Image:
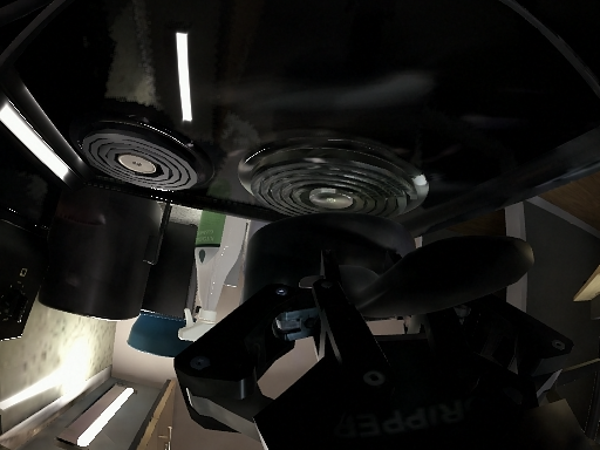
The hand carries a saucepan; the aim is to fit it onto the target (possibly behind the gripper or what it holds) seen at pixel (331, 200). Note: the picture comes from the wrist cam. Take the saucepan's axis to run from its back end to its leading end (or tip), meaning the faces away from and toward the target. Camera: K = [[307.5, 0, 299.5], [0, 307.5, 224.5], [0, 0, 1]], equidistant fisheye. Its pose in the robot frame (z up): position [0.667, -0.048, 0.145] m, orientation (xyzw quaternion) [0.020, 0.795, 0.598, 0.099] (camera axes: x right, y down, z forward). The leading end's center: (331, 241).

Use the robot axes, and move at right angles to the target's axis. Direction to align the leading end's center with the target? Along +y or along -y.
-y
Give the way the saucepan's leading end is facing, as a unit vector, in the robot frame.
[0.14, 0.09, -0.99]
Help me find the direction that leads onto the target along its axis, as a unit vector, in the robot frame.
[0.00, 0.00, -1.00]
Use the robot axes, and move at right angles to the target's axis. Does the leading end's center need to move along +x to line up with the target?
yes
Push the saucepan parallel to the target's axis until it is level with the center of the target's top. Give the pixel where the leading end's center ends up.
(335, 205)
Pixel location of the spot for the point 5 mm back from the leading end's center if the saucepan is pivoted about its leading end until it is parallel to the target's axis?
(330, 245)
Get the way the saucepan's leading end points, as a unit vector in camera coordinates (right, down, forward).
[0.01, -0.93, 0.37]
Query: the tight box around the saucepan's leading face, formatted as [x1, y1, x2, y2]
[255, 210, 406, 260]
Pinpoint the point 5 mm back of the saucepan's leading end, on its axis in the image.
(331, 245)
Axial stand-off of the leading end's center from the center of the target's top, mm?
43.4 mm
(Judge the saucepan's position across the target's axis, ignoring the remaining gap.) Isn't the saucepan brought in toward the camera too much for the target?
No
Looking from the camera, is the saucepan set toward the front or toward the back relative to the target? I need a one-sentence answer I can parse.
It is set toward the back.
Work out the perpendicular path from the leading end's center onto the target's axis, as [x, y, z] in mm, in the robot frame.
[3.3, -13.5, 0.0]
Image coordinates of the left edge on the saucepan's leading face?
(256, 242)
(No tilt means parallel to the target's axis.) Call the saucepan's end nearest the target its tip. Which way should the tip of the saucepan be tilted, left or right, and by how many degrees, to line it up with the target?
Right, 7 degrees
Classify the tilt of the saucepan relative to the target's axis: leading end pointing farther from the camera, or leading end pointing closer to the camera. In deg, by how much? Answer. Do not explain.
6° farther
